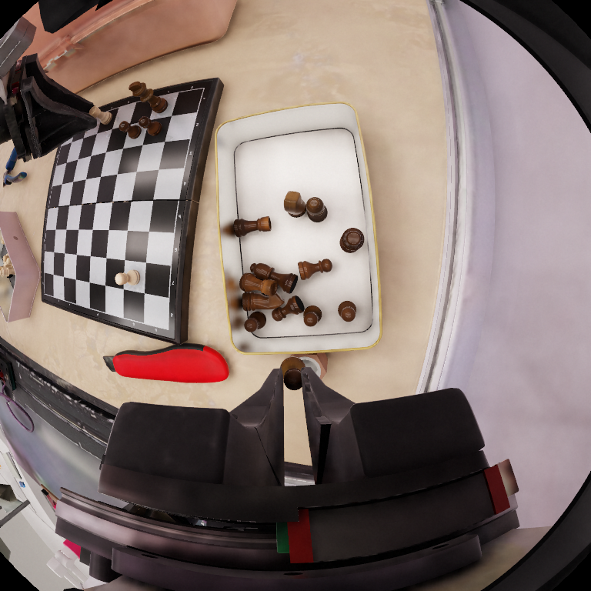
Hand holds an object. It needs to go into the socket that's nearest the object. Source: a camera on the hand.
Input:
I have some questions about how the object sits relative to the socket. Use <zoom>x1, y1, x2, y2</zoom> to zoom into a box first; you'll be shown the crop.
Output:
<zoom>220, 290, 370, 440</zoom>
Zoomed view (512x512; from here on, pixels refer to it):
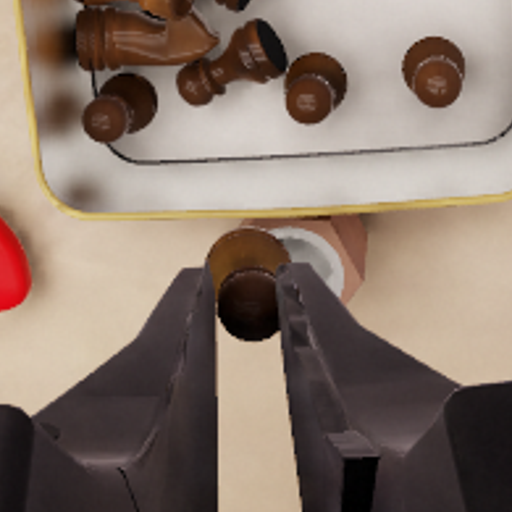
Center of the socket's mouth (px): [290, 276]
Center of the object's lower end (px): [247, 265]
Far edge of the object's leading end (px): [236, 303]
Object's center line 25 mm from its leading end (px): [253, 310]
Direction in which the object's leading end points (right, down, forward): [-0.05, -0.03, 1.00]
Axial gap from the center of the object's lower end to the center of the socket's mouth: 46.7 mm
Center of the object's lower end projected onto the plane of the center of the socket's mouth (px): [277, 189]
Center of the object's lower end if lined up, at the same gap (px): [263, 369]
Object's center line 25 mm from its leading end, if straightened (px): [223, 323]
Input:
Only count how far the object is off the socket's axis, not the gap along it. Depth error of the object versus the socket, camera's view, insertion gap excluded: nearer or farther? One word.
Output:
nearer
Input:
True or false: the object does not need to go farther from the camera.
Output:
False
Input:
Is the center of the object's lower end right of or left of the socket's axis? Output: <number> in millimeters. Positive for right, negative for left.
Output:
-9.4
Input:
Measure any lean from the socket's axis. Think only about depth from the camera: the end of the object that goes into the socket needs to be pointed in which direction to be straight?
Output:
Toward the camera
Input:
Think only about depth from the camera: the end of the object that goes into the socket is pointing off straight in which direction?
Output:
Away from the camera
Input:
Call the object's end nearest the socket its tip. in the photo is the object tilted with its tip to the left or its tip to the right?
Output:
left
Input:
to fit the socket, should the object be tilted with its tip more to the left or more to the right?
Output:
right
